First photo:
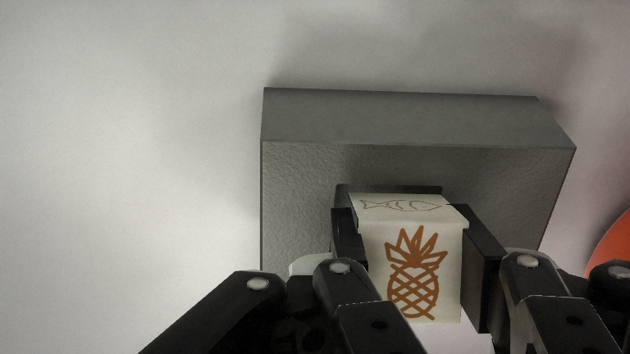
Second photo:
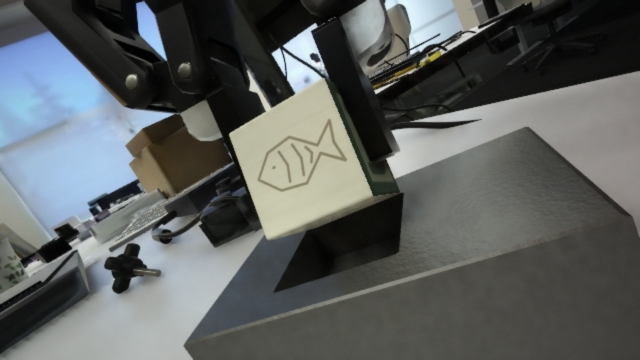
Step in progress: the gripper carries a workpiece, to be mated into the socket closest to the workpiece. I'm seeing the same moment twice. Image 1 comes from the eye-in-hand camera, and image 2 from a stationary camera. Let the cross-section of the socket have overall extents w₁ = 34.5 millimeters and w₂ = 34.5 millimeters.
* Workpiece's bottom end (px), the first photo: (391, 238)
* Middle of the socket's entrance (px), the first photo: (382, 226)
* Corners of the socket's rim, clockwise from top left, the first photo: (335, 183), (443, 186), (425, 264), (328, 263)
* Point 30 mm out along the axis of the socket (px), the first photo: (397, 292)
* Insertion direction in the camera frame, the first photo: [-0.04, -0.57, 0.82]
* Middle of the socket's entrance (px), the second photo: (343, 238)
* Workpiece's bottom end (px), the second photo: (339, 215)
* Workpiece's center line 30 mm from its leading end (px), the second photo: (301, 117)
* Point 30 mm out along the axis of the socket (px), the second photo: (291, 143)
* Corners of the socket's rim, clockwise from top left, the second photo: (307, 228), (403, 191), (399, 253), (272, 293)
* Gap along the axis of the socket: 6.5 mm
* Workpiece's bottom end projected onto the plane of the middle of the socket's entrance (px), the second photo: (350, 235)
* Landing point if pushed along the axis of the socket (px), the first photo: (388, 225)

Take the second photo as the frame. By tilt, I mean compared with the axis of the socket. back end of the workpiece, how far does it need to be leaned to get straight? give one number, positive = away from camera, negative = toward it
-22°

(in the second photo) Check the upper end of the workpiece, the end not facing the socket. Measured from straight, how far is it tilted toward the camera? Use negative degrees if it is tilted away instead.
-22°

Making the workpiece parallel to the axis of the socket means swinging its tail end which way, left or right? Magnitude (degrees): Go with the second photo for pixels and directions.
Left, 7°

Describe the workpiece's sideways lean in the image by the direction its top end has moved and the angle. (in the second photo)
Right, 7°

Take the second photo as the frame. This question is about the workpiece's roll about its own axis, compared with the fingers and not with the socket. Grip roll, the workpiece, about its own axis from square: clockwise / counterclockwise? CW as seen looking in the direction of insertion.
Clockwise

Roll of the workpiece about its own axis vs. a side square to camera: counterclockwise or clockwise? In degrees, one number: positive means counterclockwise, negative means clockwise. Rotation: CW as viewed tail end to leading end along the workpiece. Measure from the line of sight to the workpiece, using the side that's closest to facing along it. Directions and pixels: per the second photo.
-21
